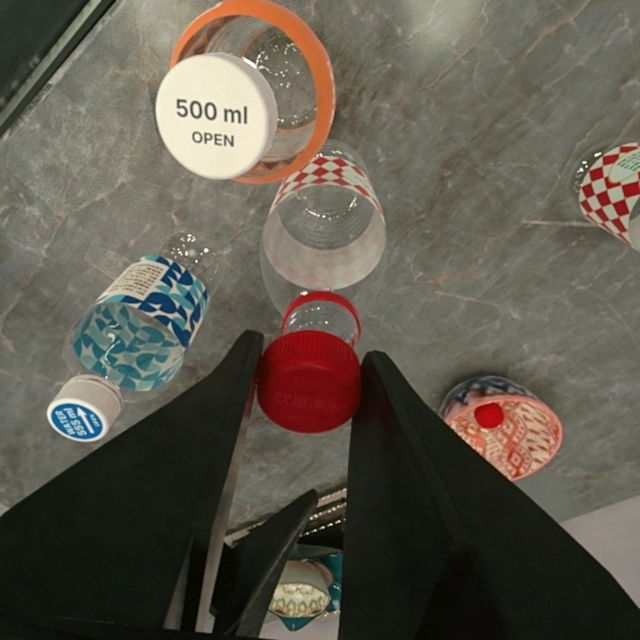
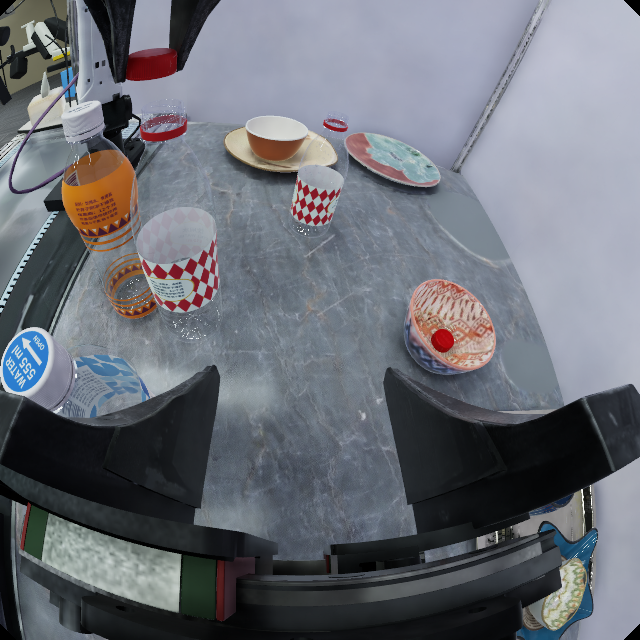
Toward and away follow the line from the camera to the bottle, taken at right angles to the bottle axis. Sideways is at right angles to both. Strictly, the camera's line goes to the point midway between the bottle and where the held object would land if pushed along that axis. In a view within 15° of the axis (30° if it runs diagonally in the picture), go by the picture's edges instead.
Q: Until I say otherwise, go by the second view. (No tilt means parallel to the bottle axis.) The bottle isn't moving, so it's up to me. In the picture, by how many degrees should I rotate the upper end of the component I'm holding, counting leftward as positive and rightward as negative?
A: 2°
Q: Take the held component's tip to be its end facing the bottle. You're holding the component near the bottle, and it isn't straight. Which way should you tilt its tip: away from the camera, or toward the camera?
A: toward
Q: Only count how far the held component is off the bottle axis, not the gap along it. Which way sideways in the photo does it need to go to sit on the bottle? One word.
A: right
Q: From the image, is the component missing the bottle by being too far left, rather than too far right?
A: Yes
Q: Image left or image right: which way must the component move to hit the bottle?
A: Image right
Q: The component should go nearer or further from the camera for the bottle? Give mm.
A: Nearer, 5.6 mm.
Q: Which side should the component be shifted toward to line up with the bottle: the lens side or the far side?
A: the lens side
